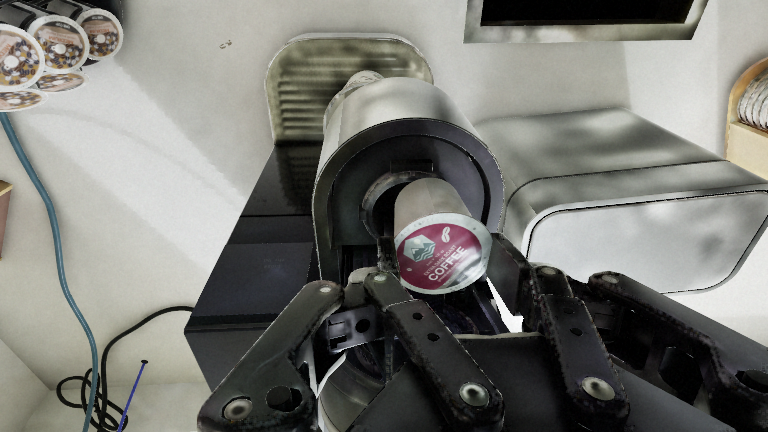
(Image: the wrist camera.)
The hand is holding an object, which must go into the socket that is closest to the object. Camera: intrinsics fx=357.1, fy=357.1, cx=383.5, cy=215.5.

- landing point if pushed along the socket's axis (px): [425, 199]
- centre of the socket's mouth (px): [409, 215]
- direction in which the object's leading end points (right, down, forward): [-0.05, -0.56, 0.83]
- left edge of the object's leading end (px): [395, 213]
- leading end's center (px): [426, 205]
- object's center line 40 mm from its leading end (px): [439, 250]

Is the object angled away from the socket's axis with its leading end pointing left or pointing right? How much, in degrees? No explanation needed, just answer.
right, 1°

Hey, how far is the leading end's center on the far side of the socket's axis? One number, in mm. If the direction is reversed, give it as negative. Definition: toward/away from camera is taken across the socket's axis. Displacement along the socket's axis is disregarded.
-8.7
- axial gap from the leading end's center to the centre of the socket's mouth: 7.2 mm
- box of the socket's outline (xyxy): [372, 182, 447, 244]
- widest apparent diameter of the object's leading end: 66 px
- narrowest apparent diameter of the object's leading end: 54 px
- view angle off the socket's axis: 35°
